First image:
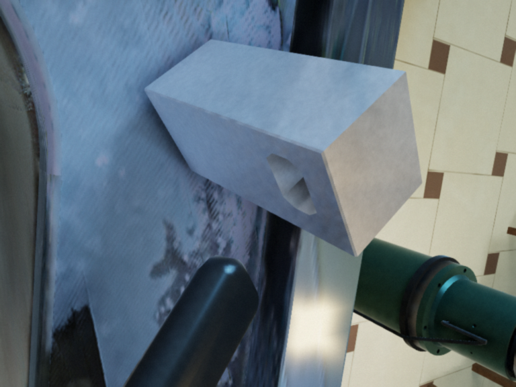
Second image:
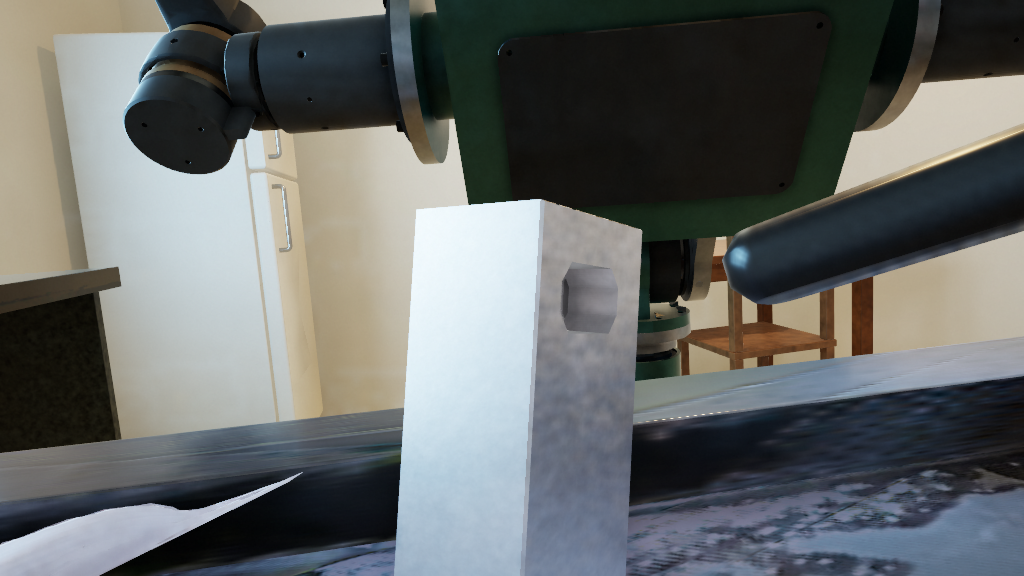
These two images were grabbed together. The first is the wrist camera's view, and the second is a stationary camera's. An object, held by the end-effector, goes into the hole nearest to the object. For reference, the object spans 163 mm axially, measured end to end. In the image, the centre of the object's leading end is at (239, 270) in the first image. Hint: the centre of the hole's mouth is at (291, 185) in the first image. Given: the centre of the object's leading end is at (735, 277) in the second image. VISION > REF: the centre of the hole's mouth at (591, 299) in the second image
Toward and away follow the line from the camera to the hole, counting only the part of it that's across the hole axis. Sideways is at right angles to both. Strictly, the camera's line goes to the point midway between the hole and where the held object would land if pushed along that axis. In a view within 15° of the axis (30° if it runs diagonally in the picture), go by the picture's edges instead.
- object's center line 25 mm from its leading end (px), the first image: (179, 371)
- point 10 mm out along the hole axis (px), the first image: (263, 212)
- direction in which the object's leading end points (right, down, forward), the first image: [0.44, -0.69, 0.58]
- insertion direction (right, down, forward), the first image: [0.68, -0.65, 0.34]
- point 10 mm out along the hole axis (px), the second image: (642, 301)
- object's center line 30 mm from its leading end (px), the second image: (960, 201)
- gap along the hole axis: 24.2 mm
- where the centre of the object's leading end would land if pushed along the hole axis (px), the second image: (601, 275)
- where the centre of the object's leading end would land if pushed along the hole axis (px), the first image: (308, 200)
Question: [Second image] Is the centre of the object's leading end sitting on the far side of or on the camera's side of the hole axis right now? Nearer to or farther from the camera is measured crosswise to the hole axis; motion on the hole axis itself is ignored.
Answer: far side
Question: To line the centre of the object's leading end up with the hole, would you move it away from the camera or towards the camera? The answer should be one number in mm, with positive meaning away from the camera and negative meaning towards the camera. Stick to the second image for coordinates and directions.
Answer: -3.5
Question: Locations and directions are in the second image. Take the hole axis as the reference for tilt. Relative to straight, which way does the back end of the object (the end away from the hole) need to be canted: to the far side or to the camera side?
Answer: Far side
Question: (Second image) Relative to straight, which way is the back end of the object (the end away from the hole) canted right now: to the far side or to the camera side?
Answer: Camera side
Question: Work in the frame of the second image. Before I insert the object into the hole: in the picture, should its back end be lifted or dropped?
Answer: Dropped
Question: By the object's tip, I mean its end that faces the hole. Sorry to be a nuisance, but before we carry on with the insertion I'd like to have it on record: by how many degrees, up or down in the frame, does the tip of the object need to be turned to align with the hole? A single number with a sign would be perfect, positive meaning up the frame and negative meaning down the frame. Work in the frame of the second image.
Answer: +19.5°
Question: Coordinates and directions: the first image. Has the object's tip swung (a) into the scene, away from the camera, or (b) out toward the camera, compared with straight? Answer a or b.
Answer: a
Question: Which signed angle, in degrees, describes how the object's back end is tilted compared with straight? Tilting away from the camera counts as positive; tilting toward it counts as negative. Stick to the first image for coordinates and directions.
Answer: -15.4°
